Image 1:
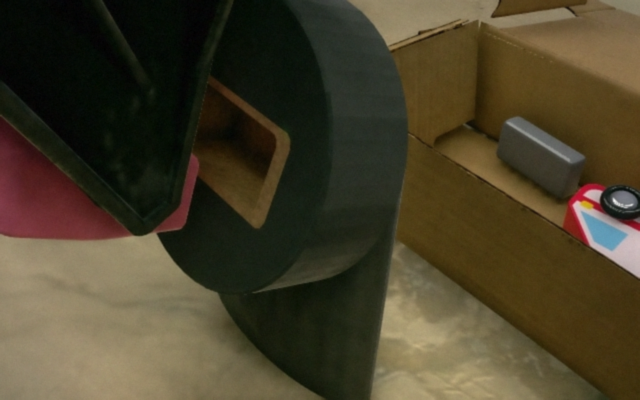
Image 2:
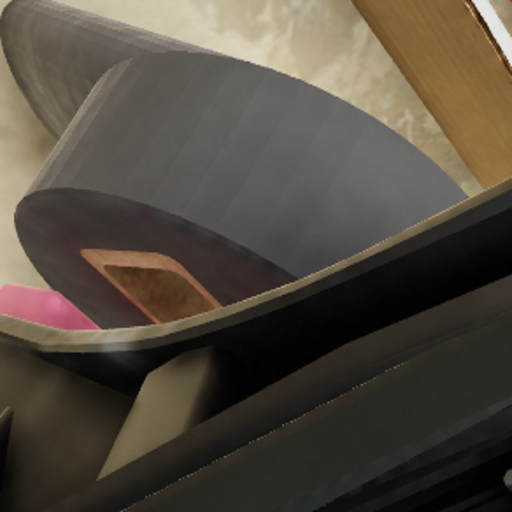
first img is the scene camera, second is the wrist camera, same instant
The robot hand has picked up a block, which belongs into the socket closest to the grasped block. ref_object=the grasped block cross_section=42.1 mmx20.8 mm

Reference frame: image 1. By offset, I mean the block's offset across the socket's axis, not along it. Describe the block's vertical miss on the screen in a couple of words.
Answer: Too far down
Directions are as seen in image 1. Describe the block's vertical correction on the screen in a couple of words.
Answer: Move it up
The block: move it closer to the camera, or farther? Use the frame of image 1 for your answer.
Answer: Closer
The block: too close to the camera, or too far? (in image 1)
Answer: Too far
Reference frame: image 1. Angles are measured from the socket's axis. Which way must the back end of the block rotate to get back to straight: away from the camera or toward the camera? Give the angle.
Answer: Toward the camera, 1.7°
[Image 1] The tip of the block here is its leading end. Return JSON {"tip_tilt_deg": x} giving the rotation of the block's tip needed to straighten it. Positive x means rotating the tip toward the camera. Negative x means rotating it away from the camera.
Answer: {"tip_tilt_deg": -1.7}
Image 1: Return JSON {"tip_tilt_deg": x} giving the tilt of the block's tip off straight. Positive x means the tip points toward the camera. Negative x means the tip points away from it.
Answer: {"tip_tilt_deg": 1.7}
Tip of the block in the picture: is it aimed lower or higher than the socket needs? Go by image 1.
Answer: higher
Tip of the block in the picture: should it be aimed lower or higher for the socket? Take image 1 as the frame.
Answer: lower
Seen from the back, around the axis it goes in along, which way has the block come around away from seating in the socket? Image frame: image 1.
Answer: Counterclockwise
